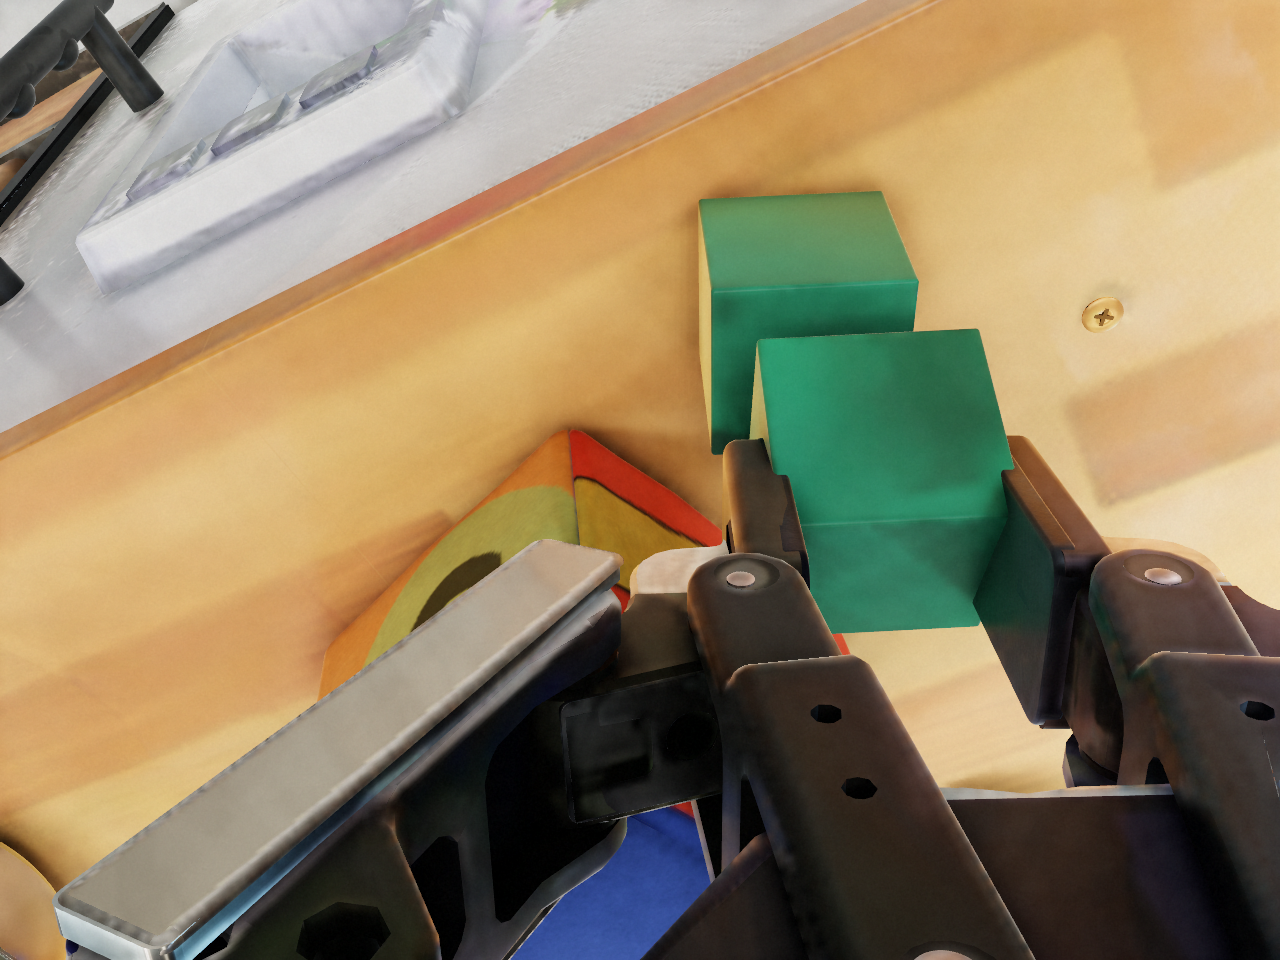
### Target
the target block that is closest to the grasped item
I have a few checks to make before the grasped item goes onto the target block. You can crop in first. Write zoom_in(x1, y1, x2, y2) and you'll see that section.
zoom_in(530, 140, 1080, 690)
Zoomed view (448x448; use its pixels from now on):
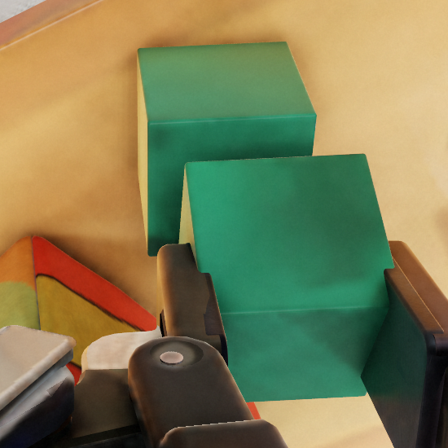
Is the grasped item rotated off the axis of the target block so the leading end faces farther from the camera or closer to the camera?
closer
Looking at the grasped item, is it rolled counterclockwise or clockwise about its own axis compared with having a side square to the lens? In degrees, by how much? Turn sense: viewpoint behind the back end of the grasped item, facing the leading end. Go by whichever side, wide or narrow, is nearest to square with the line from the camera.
clockwise, 12°
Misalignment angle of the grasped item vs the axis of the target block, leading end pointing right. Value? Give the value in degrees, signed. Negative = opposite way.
4
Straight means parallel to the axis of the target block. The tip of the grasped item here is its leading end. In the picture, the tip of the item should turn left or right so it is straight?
left
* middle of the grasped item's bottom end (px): (265, 211)
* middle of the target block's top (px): (228, 189)
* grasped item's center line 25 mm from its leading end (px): (286, 336)
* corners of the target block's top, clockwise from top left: (146, 121), (318, 113), (303, 251), (147, 258)
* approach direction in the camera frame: [-0.03, -0.62, 0.79]
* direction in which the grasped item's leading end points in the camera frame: [-0.04, -0.83, 0.56]
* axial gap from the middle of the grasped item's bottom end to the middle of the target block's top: 9.3 mm
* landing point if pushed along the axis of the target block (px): (256, 182)
